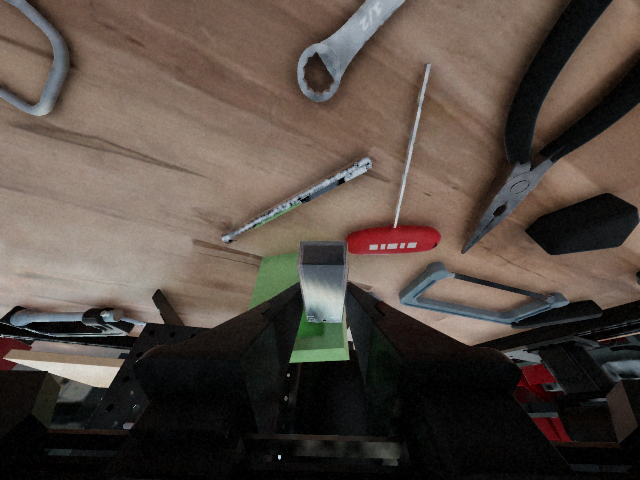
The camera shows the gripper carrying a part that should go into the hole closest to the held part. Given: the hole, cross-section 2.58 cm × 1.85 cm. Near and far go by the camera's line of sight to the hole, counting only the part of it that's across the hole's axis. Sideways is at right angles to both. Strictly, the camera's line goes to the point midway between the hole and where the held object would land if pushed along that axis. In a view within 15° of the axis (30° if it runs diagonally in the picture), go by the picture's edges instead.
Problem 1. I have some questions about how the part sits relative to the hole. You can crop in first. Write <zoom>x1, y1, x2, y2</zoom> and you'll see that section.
<zoom>260, 230, 410, 380</zoom>
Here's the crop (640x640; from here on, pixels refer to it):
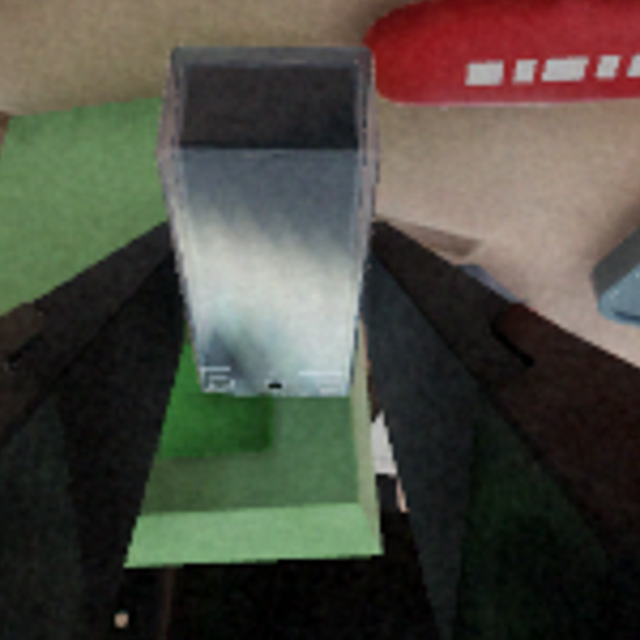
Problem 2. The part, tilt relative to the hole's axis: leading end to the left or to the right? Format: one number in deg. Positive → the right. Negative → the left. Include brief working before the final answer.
Leading end at [276, 345]
50 mm back along its center line: [271, 168]
If it were straight, that would be at [200, 181]
The difference has a component of 66.5 px to the right
At about 7.96 px/mm, that's 66.5 / 7.96 = 8.4 mm
Its tail end leans asin(8.4 / 50) = 10° that way, so its leading end points to the left
Answer: -10
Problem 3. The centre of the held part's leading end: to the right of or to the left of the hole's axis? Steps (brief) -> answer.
Leading end at [276, 345], hole at [198, 397]
Gap along the axis ≈ 2.6 mm
Pushed straight in, it lands at [279, 352]
Its miss has a component of 93.1 px to the right
Scale that way ≈ 6.05 px/mm
Offset = 93.1 / 6.05 = 15.4 mm
Answer: Right
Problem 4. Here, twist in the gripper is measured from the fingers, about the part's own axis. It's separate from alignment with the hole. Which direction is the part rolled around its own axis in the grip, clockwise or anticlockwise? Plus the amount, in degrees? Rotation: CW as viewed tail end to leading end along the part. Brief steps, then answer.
Across its leading end, its midline runs from [204, 344] to [349, 347]
Square in the fingers, that would run from [204, 345] to [349, 346]
So it's rolled about 1° clockwise
Answer: 1° clockwise
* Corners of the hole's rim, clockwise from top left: [131, 349], [273, 336], [274, 451], [118, 461]
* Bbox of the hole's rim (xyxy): [118, 336, 274, 461]
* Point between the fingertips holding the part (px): [273, 234]
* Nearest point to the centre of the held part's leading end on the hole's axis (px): [194, 391]
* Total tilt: 10°
